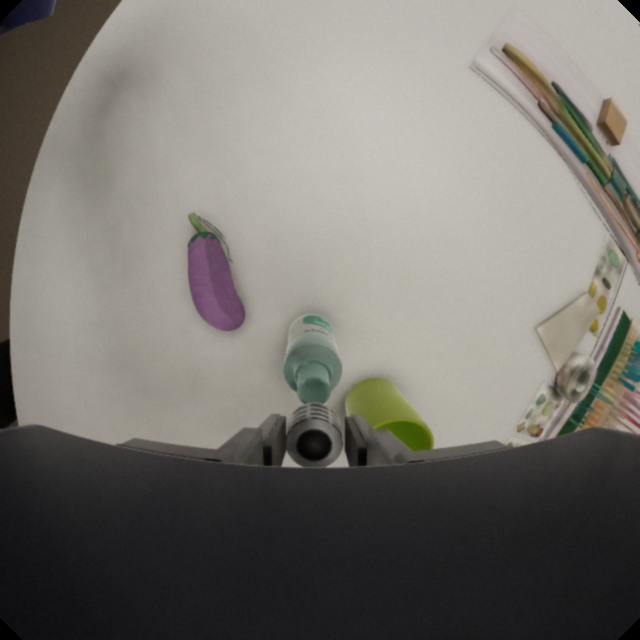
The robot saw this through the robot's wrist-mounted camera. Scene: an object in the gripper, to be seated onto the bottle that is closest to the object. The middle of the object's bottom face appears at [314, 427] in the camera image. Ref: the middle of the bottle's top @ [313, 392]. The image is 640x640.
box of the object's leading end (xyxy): [287, 402, 340, 451]
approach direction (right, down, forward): [-0.04, -0.26, 0.97]
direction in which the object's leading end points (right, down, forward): [-0.02, 0.00, 1.00]
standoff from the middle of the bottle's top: 29.7 mm
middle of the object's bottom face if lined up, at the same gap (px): [315, 419]
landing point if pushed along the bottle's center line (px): [313, 399]
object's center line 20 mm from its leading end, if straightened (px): [315, 452]
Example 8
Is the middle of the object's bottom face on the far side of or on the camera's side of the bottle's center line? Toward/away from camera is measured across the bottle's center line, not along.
far side
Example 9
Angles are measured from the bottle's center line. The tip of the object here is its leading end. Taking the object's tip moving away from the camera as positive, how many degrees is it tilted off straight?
15°
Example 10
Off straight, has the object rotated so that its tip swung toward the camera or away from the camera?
Away from the camera
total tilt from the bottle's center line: 15 degrees
